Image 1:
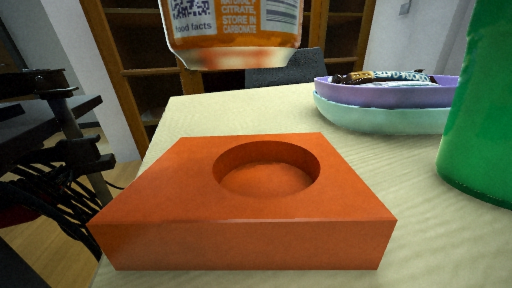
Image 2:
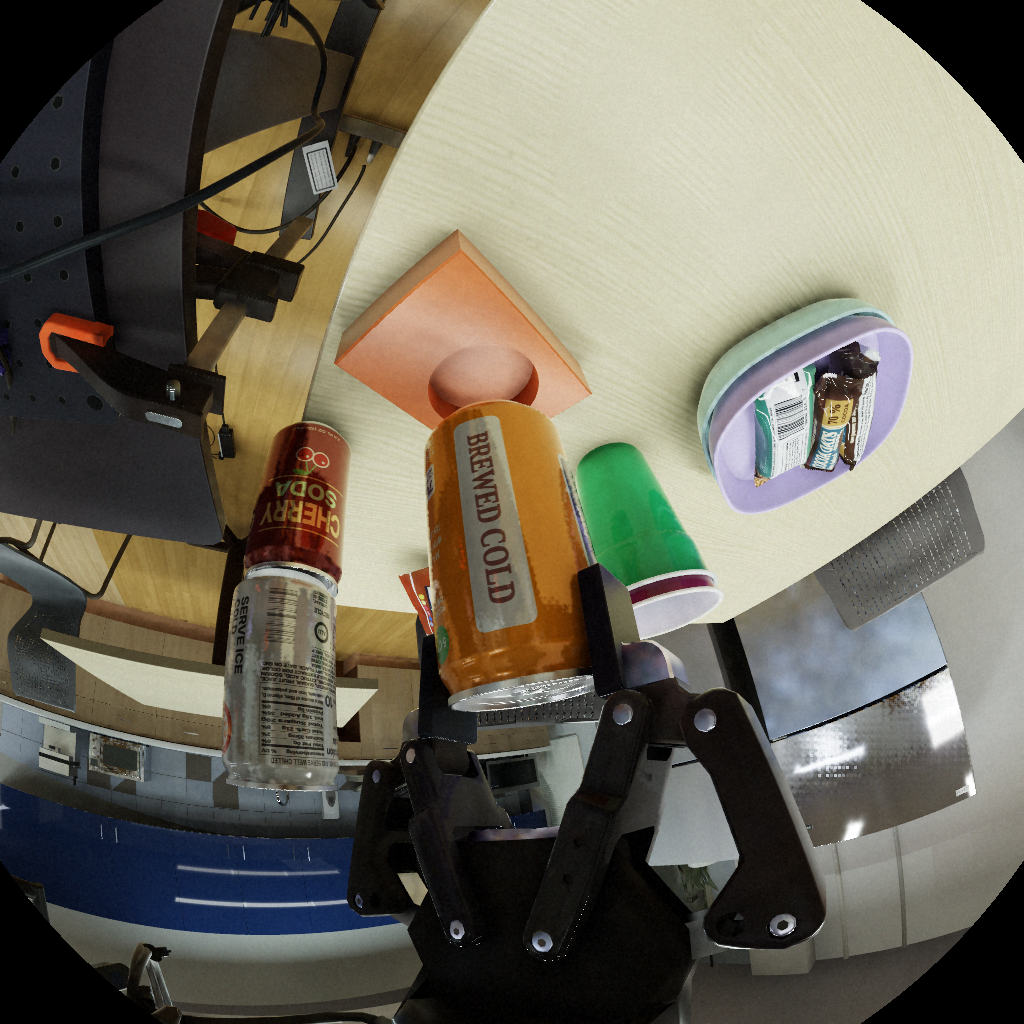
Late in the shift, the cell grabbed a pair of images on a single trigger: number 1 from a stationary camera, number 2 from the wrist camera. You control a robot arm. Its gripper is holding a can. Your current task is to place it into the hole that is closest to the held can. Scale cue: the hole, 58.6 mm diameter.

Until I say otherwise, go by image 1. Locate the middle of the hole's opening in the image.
(265, 161)
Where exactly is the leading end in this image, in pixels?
(237, 67)
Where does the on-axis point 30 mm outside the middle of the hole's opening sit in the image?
(263, 108)
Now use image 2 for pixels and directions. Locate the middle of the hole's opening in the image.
(483, 389)
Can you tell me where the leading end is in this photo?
(489, 438)
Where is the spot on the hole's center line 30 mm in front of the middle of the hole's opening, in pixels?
(490, 429)
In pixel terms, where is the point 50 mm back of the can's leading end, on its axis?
(508, 541)
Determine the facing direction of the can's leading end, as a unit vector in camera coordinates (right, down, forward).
[-0.16, -0.84, 0.53]
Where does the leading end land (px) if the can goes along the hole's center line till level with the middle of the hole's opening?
(479, 370)
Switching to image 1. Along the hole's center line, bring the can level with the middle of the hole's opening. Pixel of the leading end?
(245, 156)
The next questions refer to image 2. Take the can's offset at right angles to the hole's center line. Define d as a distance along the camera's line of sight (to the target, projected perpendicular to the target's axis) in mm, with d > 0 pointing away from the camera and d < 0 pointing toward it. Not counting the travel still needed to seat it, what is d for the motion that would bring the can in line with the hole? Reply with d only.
13.6
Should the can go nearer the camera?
No
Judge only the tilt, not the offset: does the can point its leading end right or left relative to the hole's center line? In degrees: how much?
Left, 0.8°
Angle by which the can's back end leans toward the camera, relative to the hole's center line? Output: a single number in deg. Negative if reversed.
-1.4
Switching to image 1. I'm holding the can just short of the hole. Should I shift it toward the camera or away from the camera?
I should shift it toward the camera.
